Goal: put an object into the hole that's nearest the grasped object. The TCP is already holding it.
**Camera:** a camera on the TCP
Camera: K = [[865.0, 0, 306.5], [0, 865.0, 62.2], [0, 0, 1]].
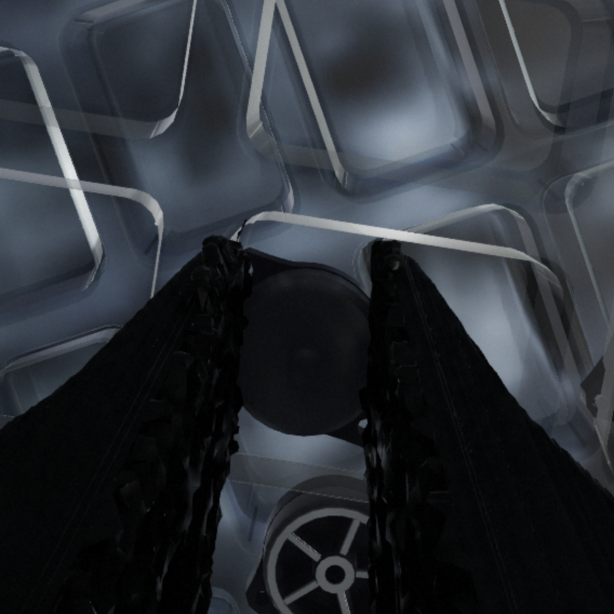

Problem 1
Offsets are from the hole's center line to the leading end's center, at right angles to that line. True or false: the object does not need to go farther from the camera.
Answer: False
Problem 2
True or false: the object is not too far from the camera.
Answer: True
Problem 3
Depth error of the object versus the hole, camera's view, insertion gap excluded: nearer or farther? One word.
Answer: nearer
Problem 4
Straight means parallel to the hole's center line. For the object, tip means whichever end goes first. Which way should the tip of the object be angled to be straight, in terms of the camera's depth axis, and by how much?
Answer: Toward the camera, 5°
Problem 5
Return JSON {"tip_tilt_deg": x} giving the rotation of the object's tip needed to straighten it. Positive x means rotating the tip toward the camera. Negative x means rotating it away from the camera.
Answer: {"tip_tilt_deg": 5}
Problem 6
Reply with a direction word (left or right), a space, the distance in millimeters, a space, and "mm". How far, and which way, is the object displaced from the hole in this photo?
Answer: left 9.4 mm
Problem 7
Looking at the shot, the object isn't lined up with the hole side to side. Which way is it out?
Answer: Left
